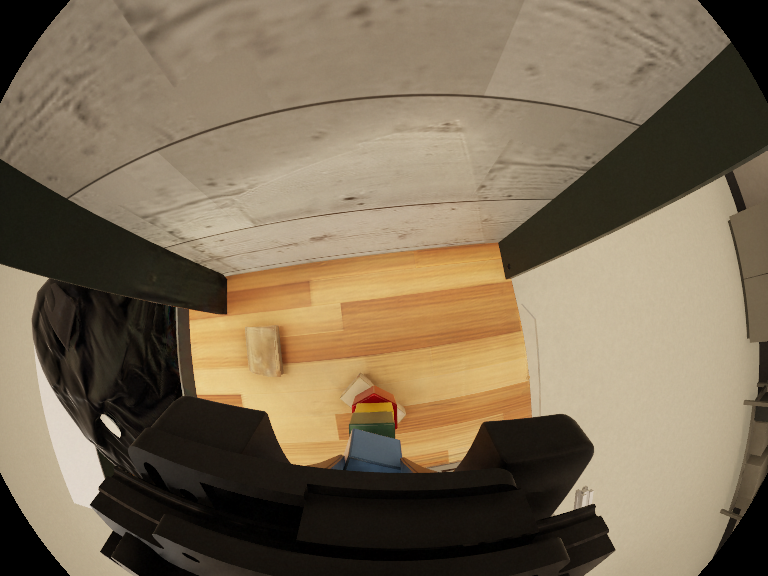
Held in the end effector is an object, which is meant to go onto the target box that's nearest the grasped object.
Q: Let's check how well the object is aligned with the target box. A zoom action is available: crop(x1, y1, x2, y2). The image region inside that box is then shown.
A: crop(330, 410, 430, 510)
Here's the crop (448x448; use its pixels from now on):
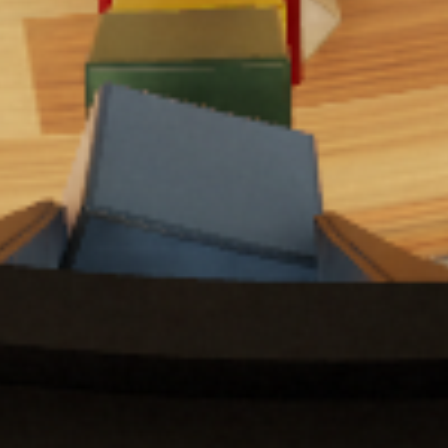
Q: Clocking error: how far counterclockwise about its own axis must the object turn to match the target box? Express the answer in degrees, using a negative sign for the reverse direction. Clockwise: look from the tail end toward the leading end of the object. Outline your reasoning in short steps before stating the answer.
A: Across its leading end, its midline runs from (71, 165) to (280, 217)
Matched to the target box, that would run from (68, 193) to (286, 191)
So it's rolled about 19° clockwise
Answer: 19
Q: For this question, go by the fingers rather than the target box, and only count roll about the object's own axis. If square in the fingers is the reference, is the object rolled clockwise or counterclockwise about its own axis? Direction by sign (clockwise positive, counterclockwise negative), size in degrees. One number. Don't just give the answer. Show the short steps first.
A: Across its leading end, its midline runs from (71, 165) to (280, 217)
Square in the fingers, that would run from (67, 186) to (285, 197)
So it's rolled about 15° clockwise
Answer: 15
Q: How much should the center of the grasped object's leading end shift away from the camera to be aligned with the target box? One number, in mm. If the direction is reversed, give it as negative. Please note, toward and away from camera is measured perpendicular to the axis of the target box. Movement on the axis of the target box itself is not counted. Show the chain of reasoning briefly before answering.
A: Leading end at (176, 193), target box at (190, 154)
Gap along the axis ≈ 13.7 mm
Pushed straight on, it lands at (178, 156)
Its miss has a component of 3.4 px away from the camera
Scale that way ≈ 6.3 px/mm
Offset = 3.4 / 6.3 = 0.5 mm
Answer: -0.5
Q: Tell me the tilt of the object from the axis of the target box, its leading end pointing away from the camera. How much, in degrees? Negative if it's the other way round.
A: -14
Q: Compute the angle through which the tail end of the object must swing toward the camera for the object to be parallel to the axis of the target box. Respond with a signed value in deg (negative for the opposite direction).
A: 14
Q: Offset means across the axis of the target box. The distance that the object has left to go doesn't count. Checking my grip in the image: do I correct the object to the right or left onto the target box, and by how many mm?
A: Right, 1.6 mm
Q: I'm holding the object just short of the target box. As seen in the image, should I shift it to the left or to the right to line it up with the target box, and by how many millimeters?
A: To the right, 1.6 mm
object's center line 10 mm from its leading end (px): (174, 239)
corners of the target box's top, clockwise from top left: (82, 63), (290, 58), (295, 237), (92, 241)
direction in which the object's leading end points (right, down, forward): [-0.01, -0.09, 1.00]
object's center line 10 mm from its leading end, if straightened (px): (175, 223)
